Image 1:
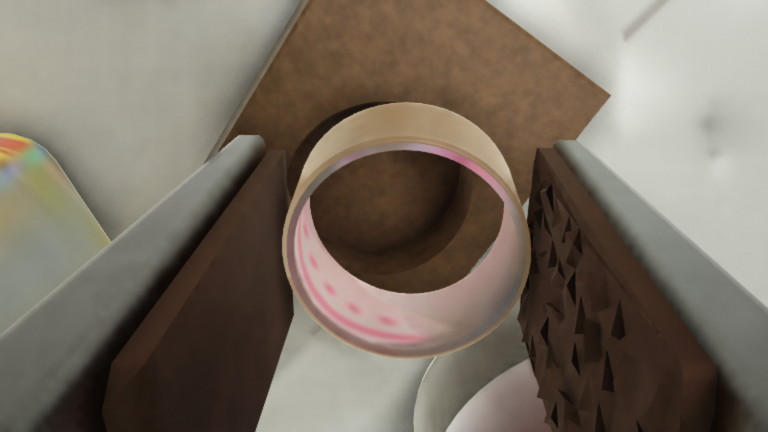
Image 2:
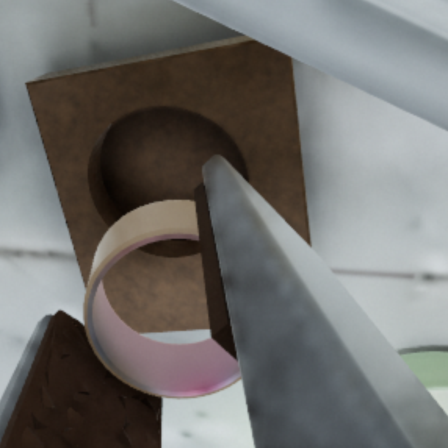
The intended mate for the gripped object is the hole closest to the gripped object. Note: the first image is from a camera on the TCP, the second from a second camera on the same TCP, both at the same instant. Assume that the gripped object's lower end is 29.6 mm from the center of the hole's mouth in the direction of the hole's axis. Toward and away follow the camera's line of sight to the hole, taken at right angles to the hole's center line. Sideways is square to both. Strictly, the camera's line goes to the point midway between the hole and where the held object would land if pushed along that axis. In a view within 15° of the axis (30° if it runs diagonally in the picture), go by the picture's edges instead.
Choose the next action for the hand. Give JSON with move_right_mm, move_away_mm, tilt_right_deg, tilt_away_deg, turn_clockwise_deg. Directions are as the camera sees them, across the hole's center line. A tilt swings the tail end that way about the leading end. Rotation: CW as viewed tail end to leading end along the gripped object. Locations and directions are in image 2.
{"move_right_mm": -10.1, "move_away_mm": -3.9, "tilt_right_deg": -7, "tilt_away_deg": 8, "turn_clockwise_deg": 0}
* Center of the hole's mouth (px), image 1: (380, 194)
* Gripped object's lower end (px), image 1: (405, 209)
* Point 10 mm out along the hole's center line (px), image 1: (387, 217)
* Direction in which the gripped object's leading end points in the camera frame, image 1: [0.04, -0.39, 0.92]
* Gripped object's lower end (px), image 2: (178, 276)
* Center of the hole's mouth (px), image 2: (166, 184)
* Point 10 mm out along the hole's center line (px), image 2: (157, 199)
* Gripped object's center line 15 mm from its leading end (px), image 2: (178, 313)
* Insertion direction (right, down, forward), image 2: [0.18, -0.45, 0.87]
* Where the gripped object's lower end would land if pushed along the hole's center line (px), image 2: (200, 216)
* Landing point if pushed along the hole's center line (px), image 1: (378, 142)
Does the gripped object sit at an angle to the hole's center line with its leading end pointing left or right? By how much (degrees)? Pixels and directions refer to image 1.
Right, 9°
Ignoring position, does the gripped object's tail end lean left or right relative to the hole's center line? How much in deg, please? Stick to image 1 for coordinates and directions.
Left, 9°
